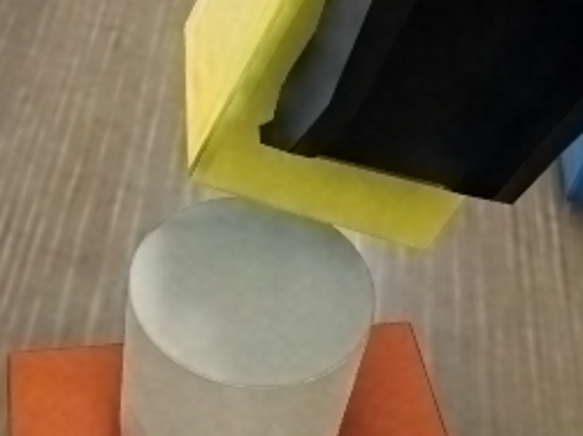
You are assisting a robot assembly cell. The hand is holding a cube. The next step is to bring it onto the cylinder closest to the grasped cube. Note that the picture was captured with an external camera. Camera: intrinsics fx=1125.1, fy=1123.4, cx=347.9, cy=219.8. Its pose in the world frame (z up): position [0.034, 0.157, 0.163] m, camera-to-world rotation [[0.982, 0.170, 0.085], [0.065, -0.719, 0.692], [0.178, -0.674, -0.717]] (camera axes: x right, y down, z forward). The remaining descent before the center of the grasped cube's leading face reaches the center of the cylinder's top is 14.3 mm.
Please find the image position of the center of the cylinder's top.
(254, 283)

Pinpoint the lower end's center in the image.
(299, 136)

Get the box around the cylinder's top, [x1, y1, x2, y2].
[128, 194, 375, 386]

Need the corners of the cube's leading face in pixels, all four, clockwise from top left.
(182, 25), (388, 99), (426, 256), (185, 184)

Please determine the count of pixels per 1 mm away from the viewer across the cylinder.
6.4

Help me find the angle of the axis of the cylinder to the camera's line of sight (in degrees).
40

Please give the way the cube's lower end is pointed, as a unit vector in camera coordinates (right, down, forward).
[-0.46, 0.68, 0.57]

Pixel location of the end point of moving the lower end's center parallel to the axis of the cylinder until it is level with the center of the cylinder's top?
(283, 218)

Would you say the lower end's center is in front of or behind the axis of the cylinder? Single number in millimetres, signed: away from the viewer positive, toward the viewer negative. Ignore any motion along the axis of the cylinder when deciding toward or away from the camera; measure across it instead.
+11.5

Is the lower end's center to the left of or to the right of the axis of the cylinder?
right

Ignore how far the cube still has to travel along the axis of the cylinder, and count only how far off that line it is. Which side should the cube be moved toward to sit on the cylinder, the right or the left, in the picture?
left

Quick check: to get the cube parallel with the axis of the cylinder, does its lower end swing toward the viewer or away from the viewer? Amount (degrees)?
8° away

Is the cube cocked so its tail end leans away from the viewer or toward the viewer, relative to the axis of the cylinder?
away

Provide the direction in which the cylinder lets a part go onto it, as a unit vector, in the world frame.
[0.00, 0.00, -1.00]

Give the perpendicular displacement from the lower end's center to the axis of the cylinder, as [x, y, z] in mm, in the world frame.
[-2.2, -11.4, 0.0]

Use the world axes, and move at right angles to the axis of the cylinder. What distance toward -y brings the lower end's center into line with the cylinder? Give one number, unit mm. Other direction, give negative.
+11.4

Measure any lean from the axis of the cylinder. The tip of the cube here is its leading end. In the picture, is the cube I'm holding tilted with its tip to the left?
Yes

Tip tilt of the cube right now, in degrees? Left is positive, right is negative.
+17°

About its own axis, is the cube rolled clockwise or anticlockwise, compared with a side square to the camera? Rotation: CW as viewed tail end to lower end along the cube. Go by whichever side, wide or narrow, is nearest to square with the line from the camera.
anticlockwise
